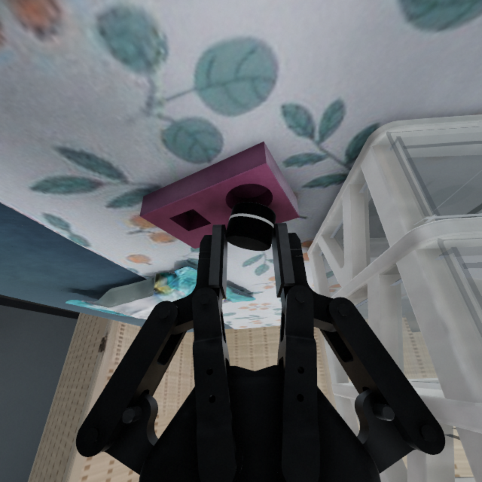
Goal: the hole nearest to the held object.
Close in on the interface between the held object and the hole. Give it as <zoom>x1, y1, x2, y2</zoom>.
<zoom>200, 160, 300, 260</zoom>
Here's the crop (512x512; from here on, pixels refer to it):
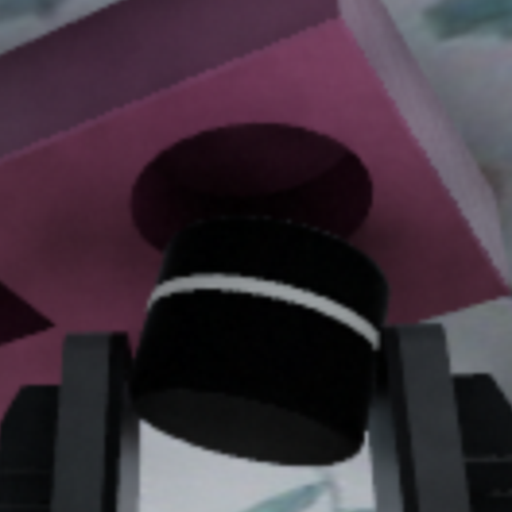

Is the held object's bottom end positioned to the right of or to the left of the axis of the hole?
Right

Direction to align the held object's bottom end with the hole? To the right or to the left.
Left

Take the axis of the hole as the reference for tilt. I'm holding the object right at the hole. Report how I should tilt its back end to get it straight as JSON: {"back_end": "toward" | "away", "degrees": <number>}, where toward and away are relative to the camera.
{"back_end": "toward", "degrees": 10}

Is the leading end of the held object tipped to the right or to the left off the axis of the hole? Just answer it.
Right

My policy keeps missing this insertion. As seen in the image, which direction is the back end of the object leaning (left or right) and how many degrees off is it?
Left, 16 degrees

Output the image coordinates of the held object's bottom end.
(279, 264)

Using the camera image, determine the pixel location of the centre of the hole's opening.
(251, 204)

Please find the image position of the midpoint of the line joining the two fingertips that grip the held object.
(255, 418)

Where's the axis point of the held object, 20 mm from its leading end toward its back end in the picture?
(243, 421)

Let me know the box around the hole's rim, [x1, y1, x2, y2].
[130, 123, 372, 273]

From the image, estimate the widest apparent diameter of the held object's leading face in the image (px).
226 px

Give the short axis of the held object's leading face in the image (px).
91 px

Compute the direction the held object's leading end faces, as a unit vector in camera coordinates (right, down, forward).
[0.22, -0.93, 0.28]

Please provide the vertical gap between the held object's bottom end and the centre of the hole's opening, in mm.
7.4 mm

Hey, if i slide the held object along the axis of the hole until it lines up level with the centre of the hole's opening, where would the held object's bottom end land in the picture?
(276, 213)

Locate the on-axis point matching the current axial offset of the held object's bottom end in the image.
(254, 255)
